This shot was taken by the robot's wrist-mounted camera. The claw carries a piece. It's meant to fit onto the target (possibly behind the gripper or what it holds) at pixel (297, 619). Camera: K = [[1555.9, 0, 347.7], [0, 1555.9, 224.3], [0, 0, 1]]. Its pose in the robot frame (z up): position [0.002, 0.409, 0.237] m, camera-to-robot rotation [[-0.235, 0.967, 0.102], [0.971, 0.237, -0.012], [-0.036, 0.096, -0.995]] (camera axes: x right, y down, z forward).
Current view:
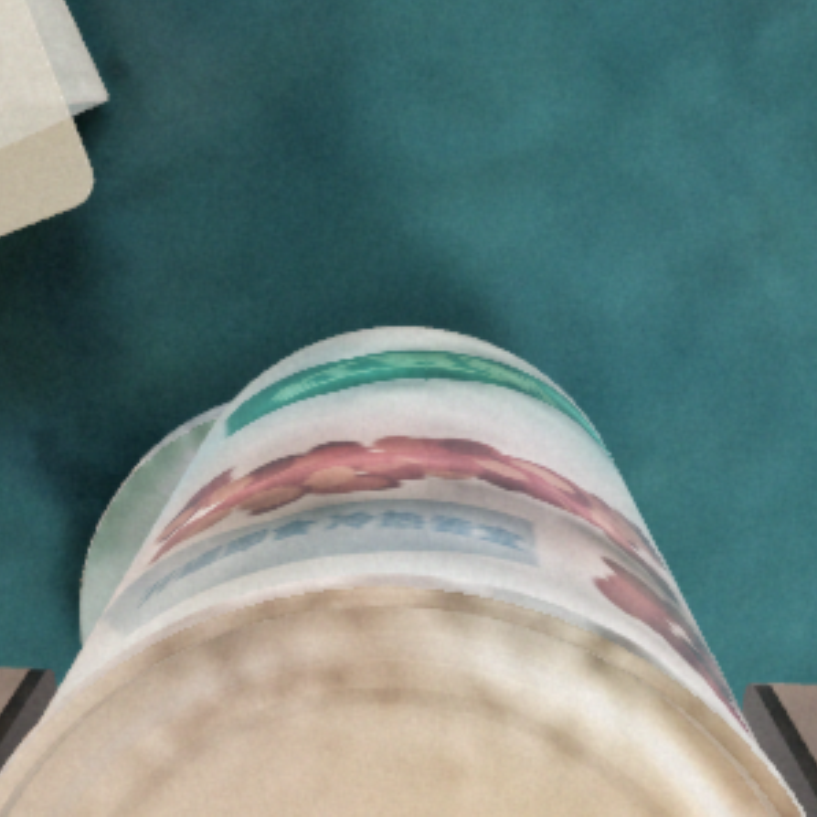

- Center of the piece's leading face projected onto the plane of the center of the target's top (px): [402, 529]
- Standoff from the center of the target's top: 11.0 mm
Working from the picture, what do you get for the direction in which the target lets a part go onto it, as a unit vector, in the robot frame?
[0.00, 0.00, -1.00]
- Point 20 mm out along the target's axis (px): [287, 670]
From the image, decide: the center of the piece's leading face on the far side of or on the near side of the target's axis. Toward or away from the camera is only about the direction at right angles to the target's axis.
Near side
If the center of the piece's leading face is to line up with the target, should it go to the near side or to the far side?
Far side
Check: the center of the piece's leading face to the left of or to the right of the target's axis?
Right
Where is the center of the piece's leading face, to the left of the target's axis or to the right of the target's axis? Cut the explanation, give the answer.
Right
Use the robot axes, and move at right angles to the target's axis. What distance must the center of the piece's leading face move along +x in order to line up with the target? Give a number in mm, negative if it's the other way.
17.3
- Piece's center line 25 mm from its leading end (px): [402, 611]
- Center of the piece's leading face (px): [402, 552]
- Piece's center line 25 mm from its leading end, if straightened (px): [402, 613]
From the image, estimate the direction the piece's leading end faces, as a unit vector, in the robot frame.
[0.01, 0.00, -1.00]
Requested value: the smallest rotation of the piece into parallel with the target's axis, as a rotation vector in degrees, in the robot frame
[0, 1, 0]
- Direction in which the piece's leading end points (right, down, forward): [0.04, -0.09, 1.00]
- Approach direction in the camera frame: [0.04, -0.10, 0.99]
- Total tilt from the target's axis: 1°
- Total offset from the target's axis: 21.1 mm
